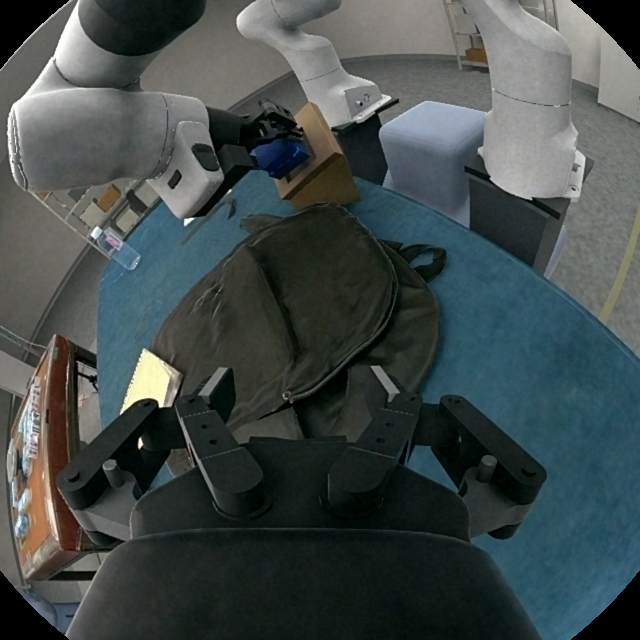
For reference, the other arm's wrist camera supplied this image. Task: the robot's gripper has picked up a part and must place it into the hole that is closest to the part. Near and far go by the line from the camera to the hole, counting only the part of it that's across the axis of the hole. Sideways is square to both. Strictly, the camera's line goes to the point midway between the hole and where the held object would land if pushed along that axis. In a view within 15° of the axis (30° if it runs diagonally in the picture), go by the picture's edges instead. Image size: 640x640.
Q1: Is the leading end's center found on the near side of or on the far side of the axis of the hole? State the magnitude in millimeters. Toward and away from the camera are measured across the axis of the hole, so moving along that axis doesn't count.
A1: Can't tell exactly from this view: somewhere between 4.0 mm to the near side and 7.0 mm to the far side. I'd look again from closer, or from another side.
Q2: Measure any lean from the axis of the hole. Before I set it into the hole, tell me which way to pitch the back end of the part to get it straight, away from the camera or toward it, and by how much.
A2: Away from the camera by 4°
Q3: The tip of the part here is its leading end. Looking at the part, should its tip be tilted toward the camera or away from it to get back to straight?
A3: toward
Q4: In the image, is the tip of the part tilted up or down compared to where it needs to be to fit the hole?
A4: down
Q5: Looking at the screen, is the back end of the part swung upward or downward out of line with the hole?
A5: upward
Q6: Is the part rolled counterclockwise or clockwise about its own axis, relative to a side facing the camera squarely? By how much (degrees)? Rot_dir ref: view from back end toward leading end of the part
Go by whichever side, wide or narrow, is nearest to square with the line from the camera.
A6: Clockwise, 33°
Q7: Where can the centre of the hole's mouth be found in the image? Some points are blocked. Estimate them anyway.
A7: [294, 154]
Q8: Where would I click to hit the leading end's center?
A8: [289, 153]
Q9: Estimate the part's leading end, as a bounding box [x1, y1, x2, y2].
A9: [270, 127, 310, 180]
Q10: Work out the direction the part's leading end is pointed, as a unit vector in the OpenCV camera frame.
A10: [0.59, -0.14, 0.80]
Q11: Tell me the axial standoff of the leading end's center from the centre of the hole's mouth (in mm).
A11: 11.4 mm
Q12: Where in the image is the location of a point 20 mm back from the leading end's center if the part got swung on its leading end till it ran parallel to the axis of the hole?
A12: [278, 151]
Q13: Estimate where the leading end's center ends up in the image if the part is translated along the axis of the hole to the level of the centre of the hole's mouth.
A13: [294, 154]
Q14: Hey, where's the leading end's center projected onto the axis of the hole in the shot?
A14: [289, 153]
